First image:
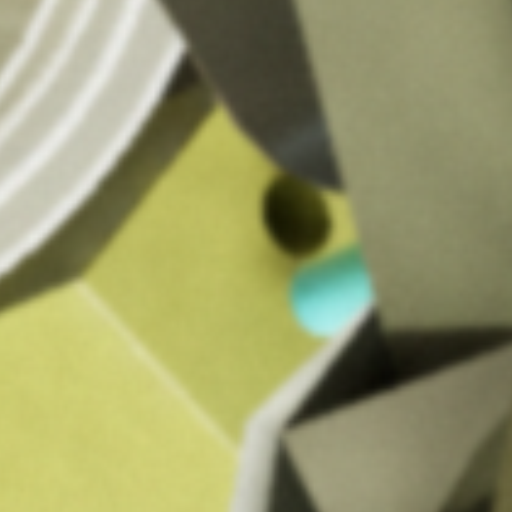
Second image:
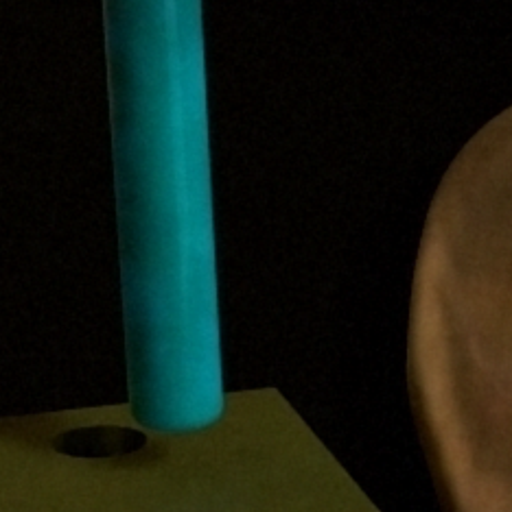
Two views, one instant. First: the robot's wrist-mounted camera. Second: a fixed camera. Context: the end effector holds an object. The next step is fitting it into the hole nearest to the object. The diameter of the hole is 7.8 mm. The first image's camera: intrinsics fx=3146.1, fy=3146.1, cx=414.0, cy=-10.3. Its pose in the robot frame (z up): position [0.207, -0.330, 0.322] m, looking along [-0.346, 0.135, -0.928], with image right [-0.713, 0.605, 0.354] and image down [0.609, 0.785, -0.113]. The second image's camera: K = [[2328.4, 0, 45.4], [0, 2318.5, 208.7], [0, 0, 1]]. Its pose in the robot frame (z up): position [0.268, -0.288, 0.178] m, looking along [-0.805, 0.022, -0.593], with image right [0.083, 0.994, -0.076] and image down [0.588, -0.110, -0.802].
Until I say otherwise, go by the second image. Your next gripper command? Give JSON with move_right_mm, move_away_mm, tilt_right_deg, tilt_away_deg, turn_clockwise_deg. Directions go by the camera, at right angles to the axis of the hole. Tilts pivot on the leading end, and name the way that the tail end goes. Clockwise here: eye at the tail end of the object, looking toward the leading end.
{"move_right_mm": -6.2, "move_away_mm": 6.5, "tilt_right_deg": 1, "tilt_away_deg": 1, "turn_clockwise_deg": 0}
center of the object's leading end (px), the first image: (316, 300)
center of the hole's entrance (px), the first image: (296, 215)
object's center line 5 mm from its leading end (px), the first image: (350, 286)
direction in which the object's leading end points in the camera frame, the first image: [-0.61, 0.30, 0.73]
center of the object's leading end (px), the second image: (176, 420)
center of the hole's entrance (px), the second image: (99, 441)
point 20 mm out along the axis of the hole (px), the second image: (84, 201)
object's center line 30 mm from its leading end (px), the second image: (154, 42)
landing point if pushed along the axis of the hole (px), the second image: (179, 465)
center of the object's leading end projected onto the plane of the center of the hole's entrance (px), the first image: (292, 309)

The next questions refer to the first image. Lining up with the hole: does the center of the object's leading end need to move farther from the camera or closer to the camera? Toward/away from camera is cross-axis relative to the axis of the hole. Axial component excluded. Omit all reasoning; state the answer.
farther

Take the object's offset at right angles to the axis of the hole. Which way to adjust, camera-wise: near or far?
Far.

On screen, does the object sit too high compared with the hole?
No
